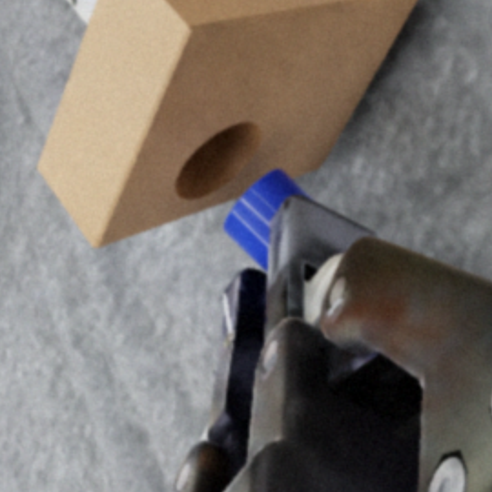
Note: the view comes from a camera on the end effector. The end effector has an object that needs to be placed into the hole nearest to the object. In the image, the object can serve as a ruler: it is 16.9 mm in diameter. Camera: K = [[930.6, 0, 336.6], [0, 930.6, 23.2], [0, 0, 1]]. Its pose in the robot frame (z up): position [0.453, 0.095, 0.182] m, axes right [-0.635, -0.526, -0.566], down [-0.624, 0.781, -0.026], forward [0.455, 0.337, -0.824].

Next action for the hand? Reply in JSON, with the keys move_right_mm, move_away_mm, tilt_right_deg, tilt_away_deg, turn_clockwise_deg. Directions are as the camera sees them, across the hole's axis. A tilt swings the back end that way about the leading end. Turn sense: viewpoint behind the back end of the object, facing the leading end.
{"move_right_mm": -0.2, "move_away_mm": -7.4, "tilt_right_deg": -6, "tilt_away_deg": -8, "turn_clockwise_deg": 0}
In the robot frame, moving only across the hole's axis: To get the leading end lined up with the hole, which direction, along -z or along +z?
+z
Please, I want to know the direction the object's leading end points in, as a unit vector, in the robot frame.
[0.98, 0.01, 0.18]
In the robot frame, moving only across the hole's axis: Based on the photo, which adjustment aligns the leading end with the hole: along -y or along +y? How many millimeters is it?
-y, 4 mm
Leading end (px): [252, 199]
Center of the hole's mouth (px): [219, 161]
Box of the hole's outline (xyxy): [175, 122, 261, 199]
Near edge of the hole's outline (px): [204, 143]
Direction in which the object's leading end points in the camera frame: [-0.73, -0.61, 0.30]
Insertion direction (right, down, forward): [-0.64, -0.62, 0.46]
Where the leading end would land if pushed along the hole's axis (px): [230, 172]
